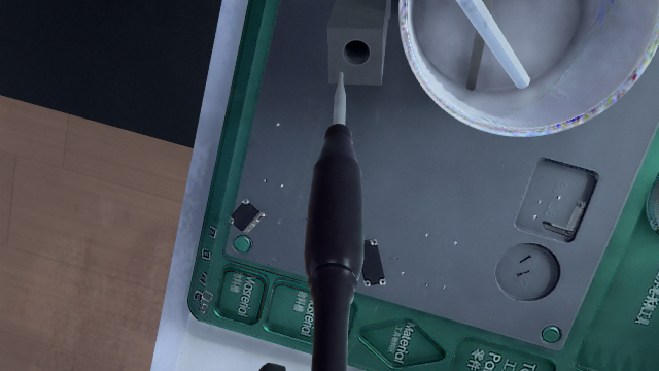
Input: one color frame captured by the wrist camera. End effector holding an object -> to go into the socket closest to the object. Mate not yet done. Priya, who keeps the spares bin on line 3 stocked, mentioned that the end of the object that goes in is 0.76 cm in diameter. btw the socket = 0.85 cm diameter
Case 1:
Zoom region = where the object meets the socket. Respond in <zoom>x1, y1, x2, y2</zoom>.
<zoom>280, 20, 410, 150</zoom>
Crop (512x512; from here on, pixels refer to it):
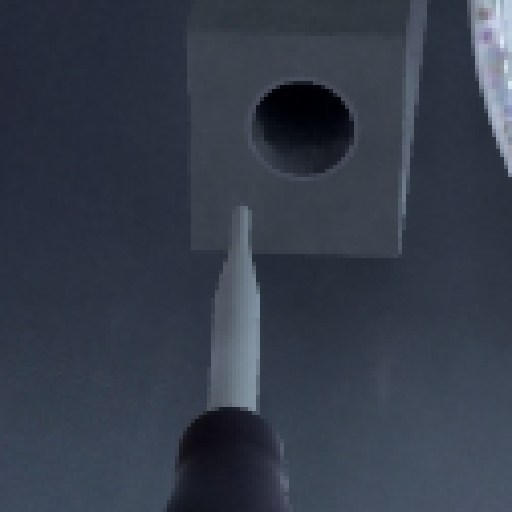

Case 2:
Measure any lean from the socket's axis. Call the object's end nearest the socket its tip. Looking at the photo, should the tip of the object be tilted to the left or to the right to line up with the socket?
To the right.

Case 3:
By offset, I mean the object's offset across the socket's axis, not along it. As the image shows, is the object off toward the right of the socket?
No

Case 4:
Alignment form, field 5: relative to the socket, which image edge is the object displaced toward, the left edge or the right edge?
Left edge

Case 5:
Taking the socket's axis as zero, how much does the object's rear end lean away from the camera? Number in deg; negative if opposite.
0

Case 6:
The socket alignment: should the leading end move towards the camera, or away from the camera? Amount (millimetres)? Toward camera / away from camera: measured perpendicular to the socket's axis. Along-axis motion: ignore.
2 mm towards
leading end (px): [241, 206]
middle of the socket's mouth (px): [302, 129]
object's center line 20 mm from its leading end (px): [236, 336]
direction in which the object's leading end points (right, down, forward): [0.03, -0.62, 0.78]
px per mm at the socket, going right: 12.2
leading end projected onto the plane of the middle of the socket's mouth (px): [254, 146]
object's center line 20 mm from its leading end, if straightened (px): [212, 329]
